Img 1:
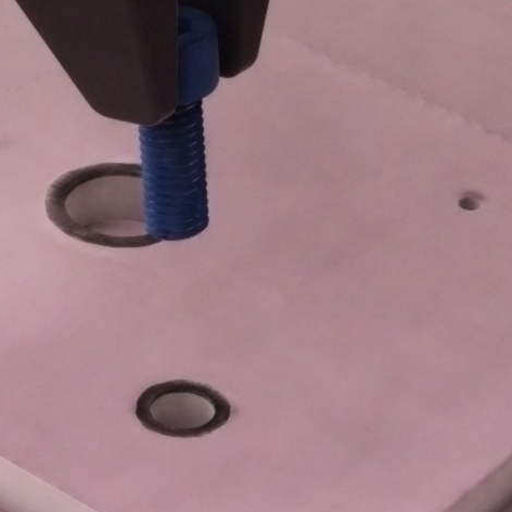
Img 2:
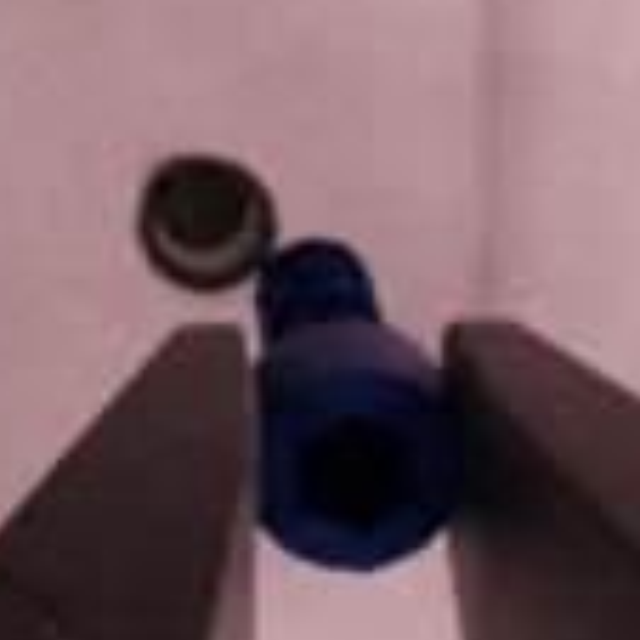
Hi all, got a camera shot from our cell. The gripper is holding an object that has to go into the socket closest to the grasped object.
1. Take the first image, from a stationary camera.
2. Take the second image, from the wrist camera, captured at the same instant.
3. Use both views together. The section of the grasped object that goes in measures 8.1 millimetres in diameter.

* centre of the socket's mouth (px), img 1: [182, 408]
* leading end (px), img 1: [177, 226]
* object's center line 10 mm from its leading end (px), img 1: [172, 156]
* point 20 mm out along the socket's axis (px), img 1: [189, 289]
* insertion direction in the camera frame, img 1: [-0.04, 0.78, 0.63]
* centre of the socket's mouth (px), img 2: [204, 224]
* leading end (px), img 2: [312, 289]
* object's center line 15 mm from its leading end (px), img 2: [333, 378]
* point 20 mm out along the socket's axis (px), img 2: [215, 275]
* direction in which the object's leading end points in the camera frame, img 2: [0.02, -0.34, 0.94]
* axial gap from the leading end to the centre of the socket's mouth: 34.2 mm
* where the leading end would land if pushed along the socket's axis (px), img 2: [274, 197]
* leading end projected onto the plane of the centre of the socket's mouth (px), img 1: [166, 436]
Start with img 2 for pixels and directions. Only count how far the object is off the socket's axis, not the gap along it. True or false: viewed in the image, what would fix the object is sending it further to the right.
False
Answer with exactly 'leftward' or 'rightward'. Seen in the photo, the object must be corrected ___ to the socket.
leftward
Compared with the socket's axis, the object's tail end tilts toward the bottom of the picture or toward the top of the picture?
down
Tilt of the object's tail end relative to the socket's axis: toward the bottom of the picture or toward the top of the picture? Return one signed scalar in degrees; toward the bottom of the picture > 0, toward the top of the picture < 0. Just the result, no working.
+8
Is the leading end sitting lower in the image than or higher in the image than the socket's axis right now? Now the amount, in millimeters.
2.4 mm higher
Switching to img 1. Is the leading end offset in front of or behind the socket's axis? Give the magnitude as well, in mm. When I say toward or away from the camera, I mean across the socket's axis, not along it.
6.2 mm in front
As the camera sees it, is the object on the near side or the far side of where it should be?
the near side
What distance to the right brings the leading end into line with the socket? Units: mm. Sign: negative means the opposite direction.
+2.0
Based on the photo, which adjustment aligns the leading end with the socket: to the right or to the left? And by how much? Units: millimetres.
2.0 mm right
